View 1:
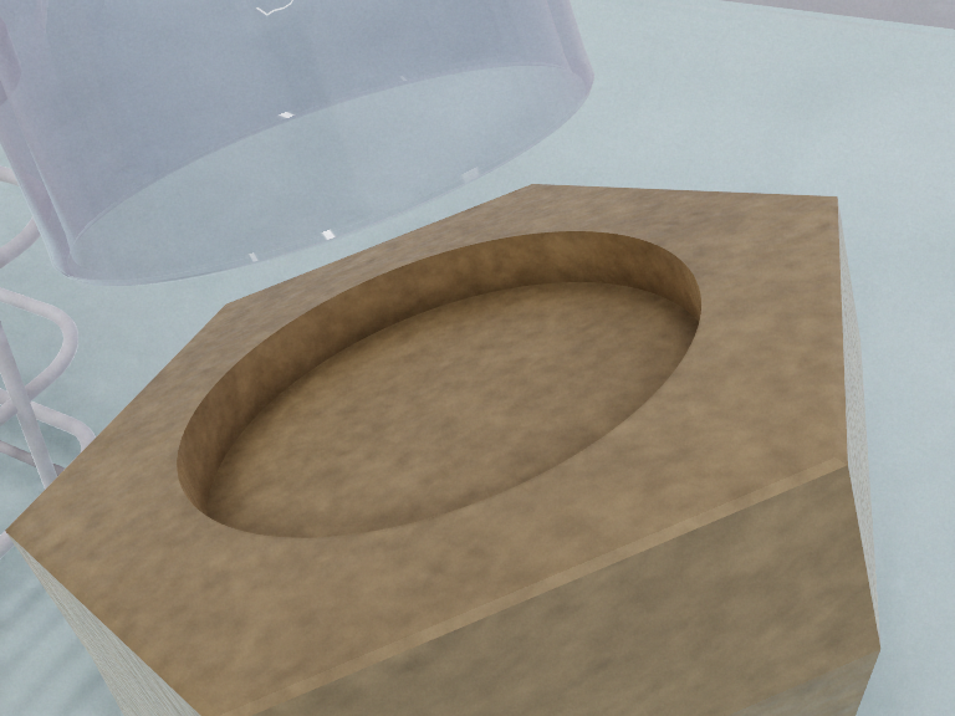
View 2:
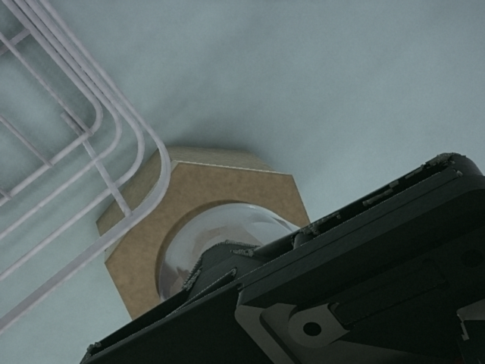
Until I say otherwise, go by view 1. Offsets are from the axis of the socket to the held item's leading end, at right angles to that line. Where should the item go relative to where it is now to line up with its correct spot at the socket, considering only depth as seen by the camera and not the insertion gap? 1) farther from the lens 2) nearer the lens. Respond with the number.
2

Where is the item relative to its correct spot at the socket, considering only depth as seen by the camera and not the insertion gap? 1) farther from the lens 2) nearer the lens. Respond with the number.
1

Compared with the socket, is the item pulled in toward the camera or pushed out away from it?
Pushed out

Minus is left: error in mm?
-3.8 mm

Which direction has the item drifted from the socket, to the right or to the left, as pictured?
It has drifted to the left.
